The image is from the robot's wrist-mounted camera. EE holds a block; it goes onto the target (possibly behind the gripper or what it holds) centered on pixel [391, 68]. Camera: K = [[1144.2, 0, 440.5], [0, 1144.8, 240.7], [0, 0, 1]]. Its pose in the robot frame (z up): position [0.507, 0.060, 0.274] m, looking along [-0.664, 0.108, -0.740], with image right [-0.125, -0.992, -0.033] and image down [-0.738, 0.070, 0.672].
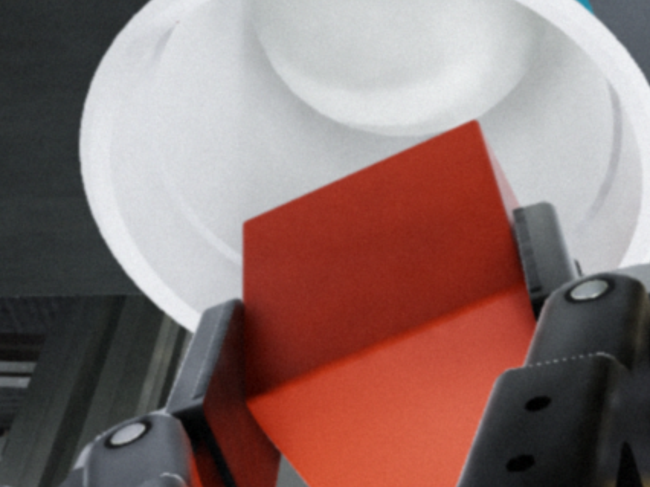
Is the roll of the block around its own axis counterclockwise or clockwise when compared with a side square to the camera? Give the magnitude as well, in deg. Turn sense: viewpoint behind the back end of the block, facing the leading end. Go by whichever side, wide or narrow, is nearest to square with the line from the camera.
counterclockwise, 16 deg
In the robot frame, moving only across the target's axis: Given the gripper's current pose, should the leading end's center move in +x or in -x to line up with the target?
+x
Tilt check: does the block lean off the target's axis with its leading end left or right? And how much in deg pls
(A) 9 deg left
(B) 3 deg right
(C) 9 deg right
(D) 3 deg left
A
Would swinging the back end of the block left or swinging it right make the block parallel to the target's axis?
left
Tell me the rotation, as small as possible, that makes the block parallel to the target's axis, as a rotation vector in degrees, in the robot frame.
[-10, -4, 0]
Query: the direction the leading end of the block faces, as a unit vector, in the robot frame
[-0.07, 0.18, -0.98]
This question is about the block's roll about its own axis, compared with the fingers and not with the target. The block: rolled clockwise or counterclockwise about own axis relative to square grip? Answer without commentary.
counterclockwise
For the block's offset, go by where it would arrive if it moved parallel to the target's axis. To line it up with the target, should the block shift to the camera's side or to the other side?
the camera's side
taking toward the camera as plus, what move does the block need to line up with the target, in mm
+11.2 mm
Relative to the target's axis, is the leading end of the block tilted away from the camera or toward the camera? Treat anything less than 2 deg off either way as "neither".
away
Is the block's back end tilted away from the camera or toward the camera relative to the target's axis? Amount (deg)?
toward, 6 deg
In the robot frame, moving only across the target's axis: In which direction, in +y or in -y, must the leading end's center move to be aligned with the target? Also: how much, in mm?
+y, 4.3 mm
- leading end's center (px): [410, 259]
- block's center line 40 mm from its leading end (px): [440, 421]
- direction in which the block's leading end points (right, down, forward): [-0.13, -0.60, 0.79]
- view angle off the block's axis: 38 deg
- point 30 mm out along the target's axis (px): [380, 161]
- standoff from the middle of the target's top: 42.9 mm
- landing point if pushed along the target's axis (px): [421, 117]
